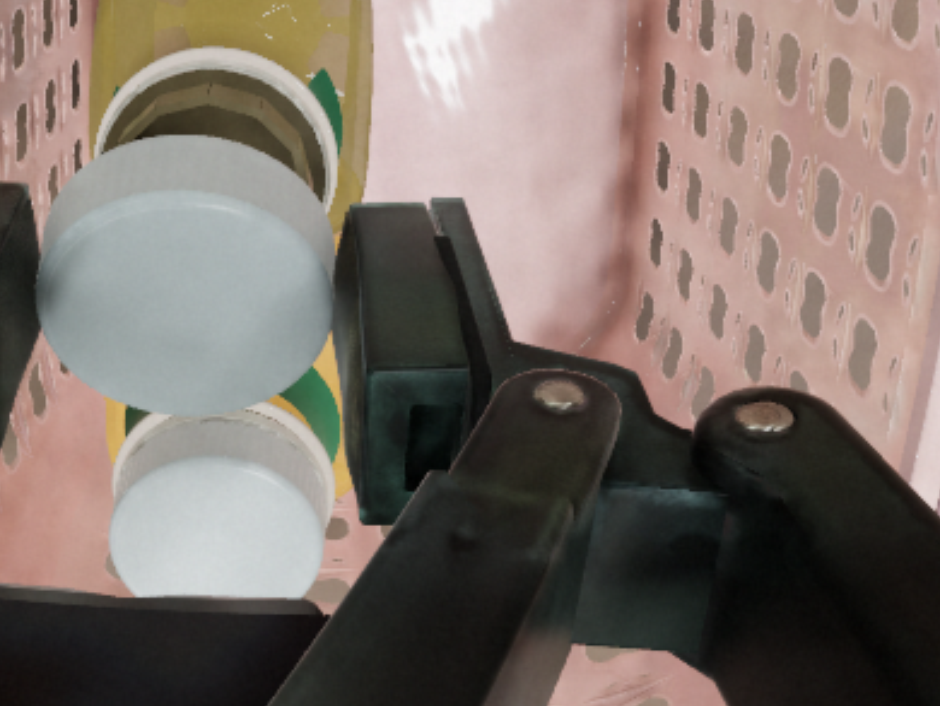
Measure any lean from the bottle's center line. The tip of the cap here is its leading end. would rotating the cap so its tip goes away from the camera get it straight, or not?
yes
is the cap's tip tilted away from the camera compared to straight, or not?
no
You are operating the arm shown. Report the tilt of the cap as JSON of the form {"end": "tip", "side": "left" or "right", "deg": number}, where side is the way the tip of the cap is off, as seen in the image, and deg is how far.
{"end": "tip", "side": "left", "deg": 7}
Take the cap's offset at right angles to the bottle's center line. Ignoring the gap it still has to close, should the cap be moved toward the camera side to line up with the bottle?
No
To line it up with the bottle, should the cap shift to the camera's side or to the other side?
the other side
